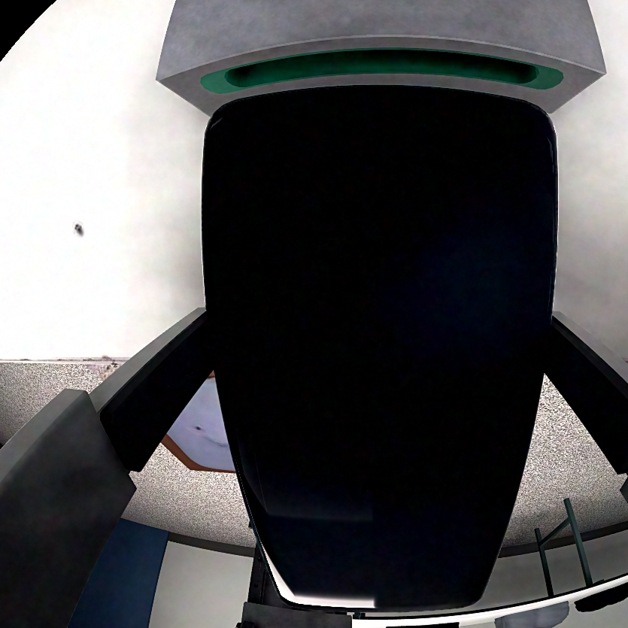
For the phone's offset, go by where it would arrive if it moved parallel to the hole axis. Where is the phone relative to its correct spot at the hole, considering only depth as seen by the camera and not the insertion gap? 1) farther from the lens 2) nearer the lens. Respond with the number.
2
